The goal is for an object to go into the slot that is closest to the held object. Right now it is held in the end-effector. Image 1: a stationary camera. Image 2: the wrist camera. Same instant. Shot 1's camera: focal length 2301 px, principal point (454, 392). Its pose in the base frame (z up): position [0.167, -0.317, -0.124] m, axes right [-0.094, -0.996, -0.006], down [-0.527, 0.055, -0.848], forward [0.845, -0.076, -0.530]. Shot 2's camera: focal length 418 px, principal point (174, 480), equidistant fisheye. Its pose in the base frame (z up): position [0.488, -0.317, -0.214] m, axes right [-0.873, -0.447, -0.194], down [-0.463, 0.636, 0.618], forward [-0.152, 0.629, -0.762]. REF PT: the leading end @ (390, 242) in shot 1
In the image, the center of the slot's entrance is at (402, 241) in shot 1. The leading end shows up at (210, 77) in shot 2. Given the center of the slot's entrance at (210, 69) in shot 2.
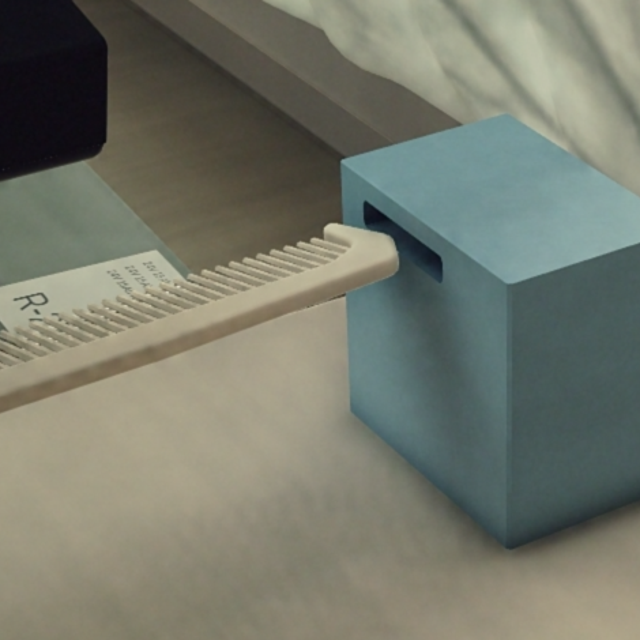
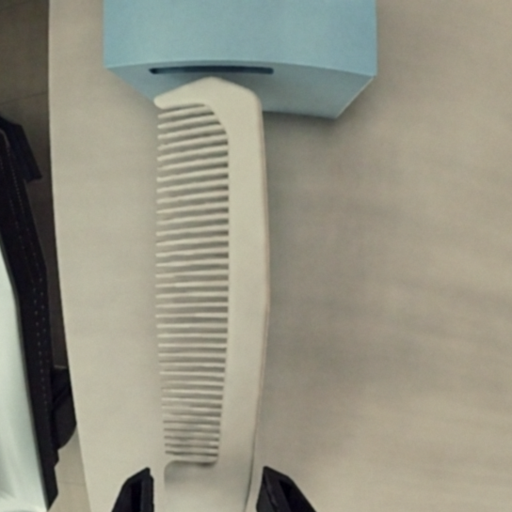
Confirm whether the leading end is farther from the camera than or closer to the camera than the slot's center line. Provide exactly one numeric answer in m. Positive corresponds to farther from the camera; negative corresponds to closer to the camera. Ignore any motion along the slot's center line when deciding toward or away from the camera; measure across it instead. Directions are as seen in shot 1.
-0.0002
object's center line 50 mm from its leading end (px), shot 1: (122, 325)
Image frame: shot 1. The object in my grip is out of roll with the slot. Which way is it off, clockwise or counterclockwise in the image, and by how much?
Counterclockwise, by 8°.
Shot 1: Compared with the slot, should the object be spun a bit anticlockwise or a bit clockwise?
clockwise
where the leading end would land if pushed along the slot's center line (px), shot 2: (210, 68)
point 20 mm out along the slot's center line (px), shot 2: (210, 151)
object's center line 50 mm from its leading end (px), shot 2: (206, 289)
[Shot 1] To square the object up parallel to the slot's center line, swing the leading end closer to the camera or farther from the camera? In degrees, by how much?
0 degrees
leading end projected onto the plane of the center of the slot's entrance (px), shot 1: (401, 238)
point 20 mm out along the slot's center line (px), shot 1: (299, 272)
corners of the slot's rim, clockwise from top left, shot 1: (362, 198), (442, 257), (442, 285), (363, 225)
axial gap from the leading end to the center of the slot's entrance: 0.0023 m
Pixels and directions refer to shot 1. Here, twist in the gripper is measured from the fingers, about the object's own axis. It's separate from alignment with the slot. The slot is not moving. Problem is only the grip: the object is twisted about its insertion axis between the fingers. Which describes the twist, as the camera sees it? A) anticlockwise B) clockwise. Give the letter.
A
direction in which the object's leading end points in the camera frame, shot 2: [0.00, -0.77, -0.63]
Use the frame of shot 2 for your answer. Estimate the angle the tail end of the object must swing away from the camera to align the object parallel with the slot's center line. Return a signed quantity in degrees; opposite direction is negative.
0
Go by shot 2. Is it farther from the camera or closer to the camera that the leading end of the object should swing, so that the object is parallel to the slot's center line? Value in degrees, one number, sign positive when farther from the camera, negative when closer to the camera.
0
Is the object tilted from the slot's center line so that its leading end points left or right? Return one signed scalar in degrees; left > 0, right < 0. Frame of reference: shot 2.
0
